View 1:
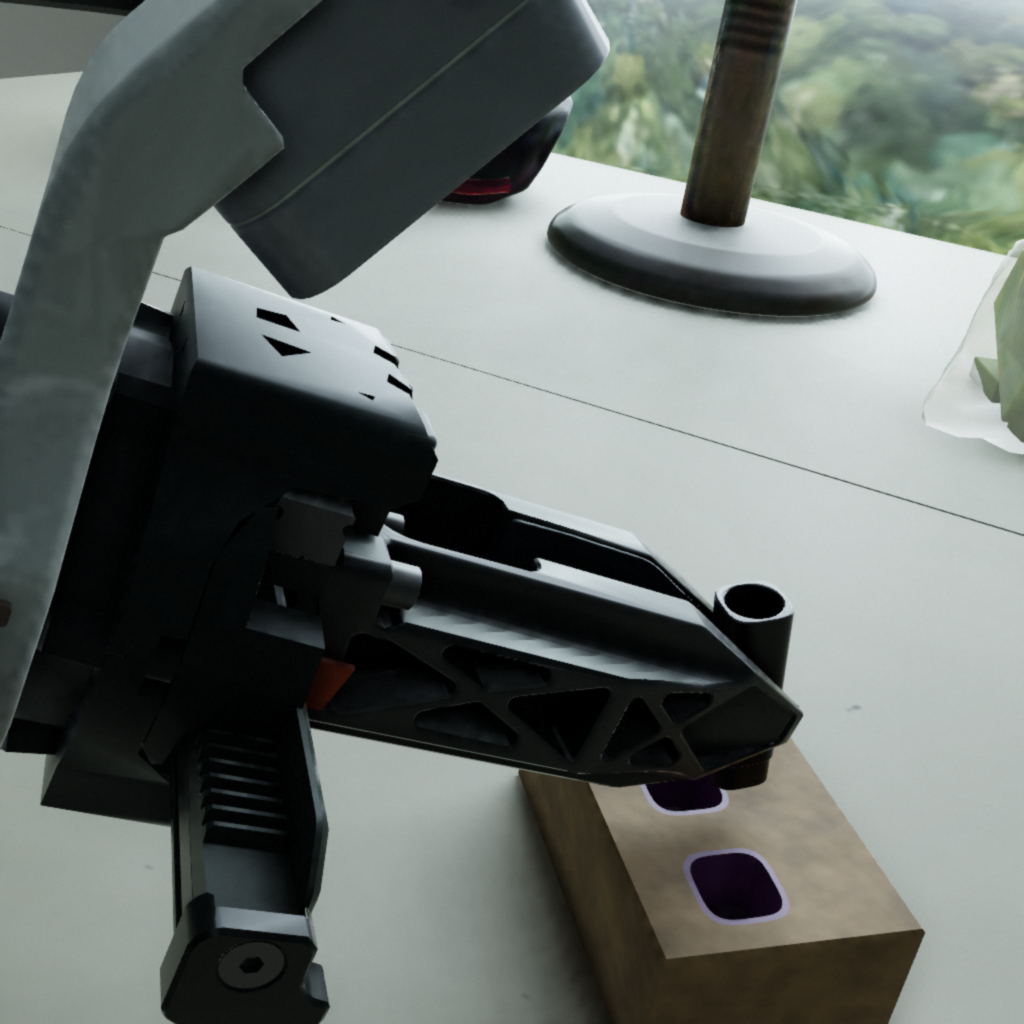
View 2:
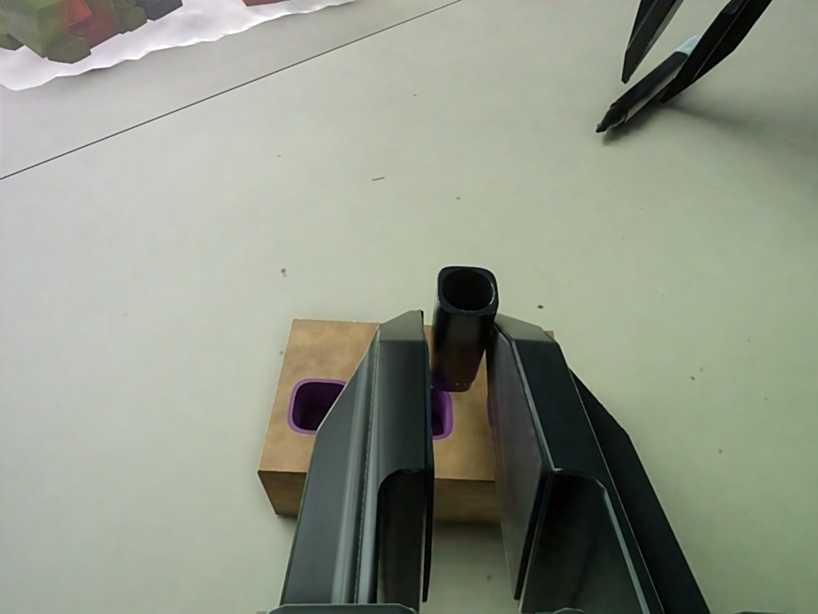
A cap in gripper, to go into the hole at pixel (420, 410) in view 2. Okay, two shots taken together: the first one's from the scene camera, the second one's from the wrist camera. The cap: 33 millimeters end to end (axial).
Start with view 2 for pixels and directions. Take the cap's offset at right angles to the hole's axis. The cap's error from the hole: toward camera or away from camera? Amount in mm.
Away from camera, 6 mm.
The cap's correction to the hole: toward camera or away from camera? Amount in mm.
Toward camera, 6 mm.
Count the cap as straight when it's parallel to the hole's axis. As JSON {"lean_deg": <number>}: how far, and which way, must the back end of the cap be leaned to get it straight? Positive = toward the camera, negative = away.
{"lean_deg": -7}
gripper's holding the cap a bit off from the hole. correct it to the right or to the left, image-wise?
to the left
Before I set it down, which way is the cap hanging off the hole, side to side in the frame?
Right
